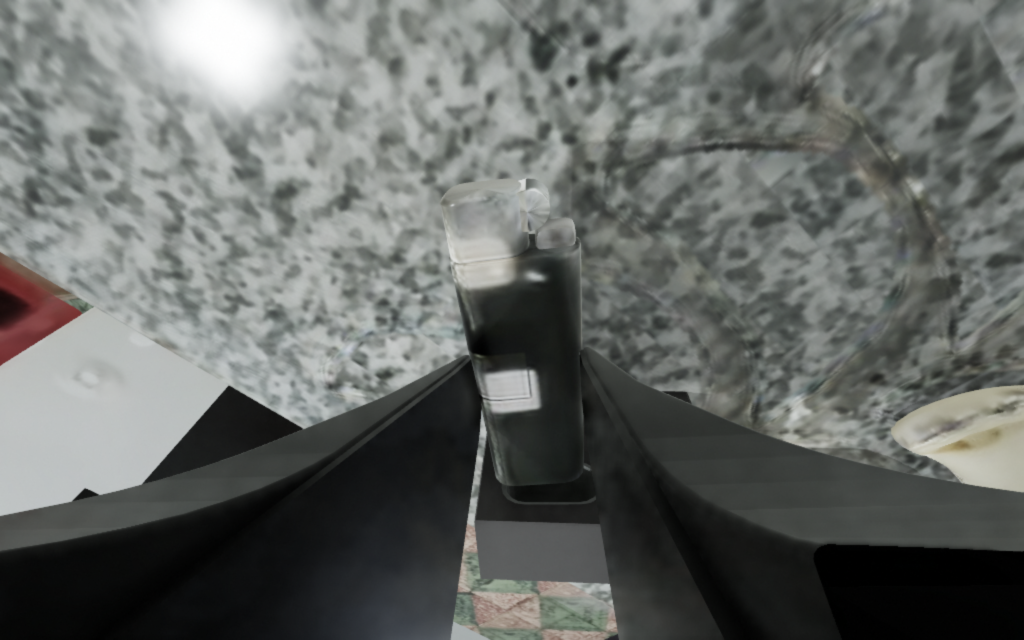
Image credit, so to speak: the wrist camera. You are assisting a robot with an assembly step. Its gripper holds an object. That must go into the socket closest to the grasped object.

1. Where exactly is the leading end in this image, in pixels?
(539, 468)
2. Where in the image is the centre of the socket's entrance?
(552, 481)
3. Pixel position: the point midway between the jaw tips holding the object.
(523, 366)
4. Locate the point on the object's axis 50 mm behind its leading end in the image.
(521, 319)
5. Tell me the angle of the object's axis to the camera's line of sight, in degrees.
37.4°
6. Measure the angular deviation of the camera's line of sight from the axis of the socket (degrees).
39.2°
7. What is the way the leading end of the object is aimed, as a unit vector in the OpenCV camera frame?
[0.11, 0.81, 0.57]
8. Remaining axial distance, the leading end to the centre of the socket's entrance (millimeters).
3 mm
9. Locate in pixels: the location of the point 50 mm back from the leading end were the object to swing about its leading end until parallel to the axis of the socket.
(540, 310)
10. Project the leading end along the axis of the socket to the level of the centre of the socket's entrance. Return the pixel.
(539, 475)
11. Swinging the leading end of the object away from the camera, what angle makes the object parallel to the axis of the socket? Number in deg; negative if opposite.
-3.6
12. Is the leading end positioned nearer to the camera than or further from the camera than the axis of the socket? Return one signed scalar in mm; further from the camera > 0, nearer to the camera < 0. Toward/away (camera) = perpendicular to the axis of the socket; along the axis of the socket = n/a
+2
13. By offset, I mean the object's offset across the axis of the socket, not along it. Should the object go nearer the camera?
Yes
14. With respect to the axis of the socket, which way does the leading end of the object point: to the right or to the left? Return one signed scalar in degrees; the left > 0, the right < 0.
-4.6
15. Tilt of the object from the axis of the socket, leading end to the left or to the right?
Right
